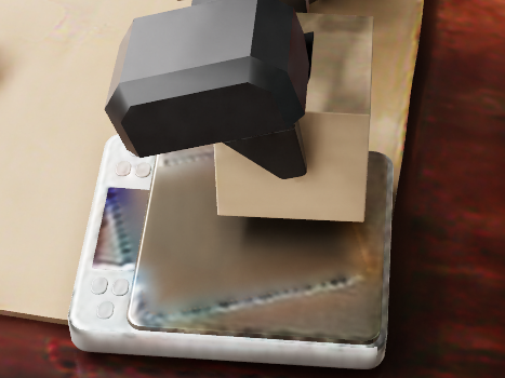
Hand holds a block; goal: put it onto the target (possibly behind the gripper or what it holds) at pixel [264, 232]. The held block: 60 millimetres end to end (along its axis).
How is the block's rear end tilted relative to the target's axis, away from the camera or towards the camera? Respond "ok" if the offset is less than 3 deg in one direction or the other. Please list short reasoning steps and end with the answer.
Leading end at (295, 167)
10 mm back along its center line: (295, 150)
If it were straight, that would be at (296, 152)
The difference has a component of 1.4 px away from the camera
At about 1.8 px/mm, that's 1.4 / 1.8 = 0.8 mm
Its rear end leans asin(0.8 / 10) = 5° that way, so its leading end points towards the camera
Answer: Away
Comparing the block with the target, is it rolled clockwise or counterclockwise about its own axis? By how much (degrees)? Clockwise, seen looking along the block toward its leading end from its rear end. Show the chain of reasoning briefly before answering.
Across its leading end, its midline runs from (224, 164) to (366, 171)
Matched to the target, that would run from (224, 163) to (366, 171)
So it's rolled about 1° counterclockwise
Answer: 1 deg counterclockwise
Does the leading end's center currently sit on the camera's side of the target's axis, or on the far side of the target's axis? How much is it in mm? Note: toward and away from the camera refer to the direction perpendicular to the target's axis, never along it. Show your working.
Leading end at (295, 167), target at (264, 232)
Gap along the axis ≈ 10.5 mm
Pushed straight on, it lands at (295, 184)
Its miss has a component of 49.0 px away from the camera
Scale that way ≈ 1.84 px/mm
Offset = 49.0 / 1.84 = 26.6 mm
Answer: 26.6 mm to the far side
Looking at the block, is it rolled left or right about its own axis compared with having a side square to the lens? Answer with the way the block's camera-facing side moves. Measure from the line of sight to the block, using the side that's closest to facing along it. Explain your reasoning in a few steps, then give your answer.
Across its leading end, its midline runs from (224, 164) to (366, 171)
Square to the camera, that would run from (224, 167) to (366, 168)
So it's rolled about 3° left
Answer: Left
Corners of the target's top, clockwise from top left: (158, 133), (389, 150), (381, 341), (123, 325)
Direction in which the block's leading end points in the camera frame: [-0.07, 0.69, 0.72]
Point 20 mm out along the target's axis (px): (264, 201)
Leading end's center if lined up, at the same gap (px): (264, 216)
